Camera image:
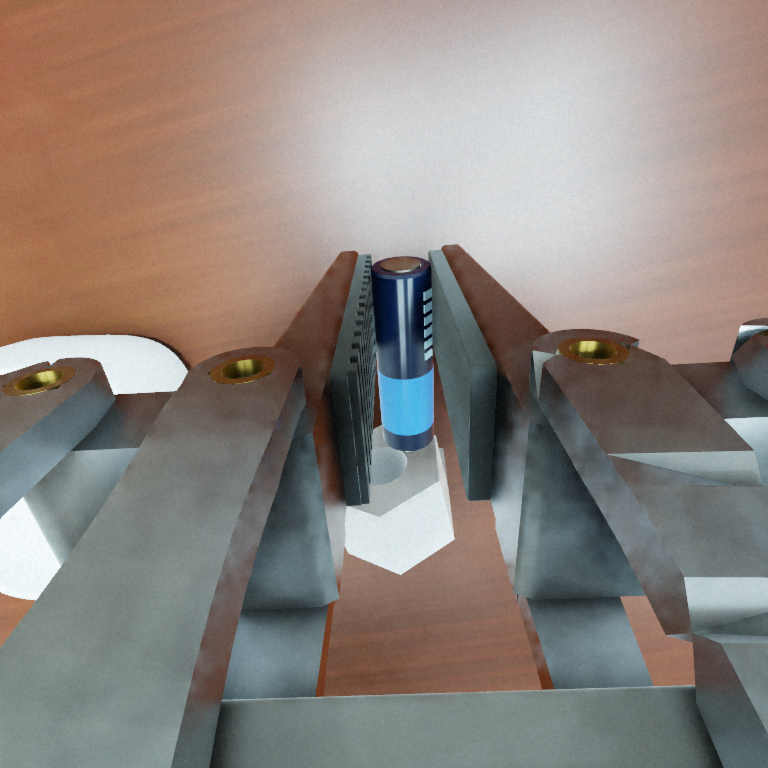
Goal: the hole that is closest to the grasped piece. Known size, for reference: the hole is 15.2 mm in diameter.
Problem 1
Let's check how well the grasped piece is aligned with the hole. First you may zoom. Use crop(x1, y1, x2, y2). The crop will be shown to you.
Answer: crop(240, 280, 560, 600)
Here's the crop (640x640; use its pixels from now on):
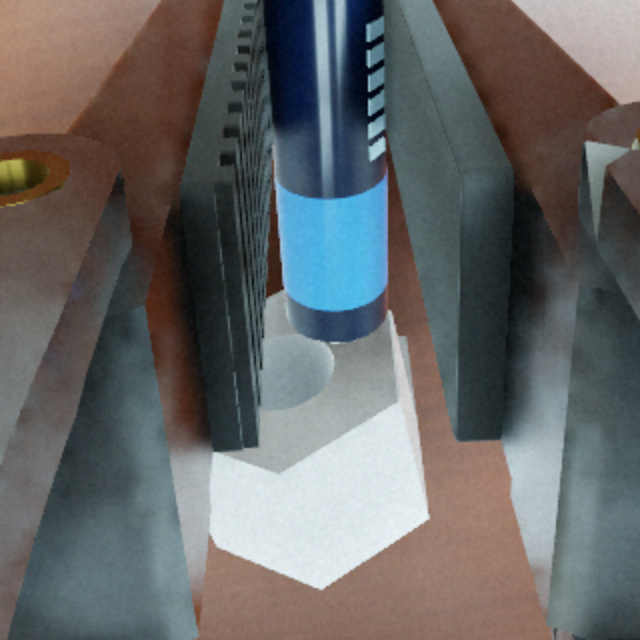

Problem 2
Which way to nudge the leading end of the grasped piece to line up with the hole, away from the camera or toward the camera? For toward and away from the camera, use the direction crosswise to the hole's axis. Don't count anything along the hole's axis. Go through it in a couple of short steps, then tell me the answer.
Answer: Leading end at (337, 320), hole at (282, 370)
Gap along the axis ≈ 7.9 mm
Pushed straight in, it lands at (348, 360)
Its miss has a component of 10.0 px toward the camera
Scale that way ≈ 4.8 px/mm
Offset = 10.0 / 4.8 = 2.1 mm
So: away

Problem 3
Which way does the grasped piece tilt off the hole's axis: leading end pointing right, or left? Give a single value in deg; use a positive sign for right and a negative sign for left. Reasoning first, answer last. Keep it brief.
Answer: Leading end at (337, 320)
30 mm back along its center line: (328, 129)
If it were straight, that would be at (286, 138)
The difference has a component of 43.2 px right
At about 8.22 px/mm, that's 43.2 / 8.22 = 5.3 mm
Its rear end leans asin(5.3 / 30) = 10° that way, so its leading end points left
So: -10

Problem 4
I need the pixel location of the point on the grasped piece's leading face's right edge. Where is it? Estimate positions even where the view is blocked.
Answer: (382, 312)

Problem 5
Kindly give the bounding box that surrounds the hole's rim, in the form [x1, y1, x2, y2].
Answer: [232, 334, 334, 410]

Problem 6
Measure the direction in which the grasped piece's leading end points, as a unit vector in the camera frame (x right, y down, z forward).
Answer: [0.06, 0.84, 0.54]

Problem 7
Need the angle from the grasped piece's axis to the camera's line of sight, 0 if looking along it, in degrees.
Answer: 50 deg

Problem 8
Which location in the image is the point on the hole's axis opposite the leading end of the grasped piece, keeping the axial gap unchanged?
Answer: (269, 331)
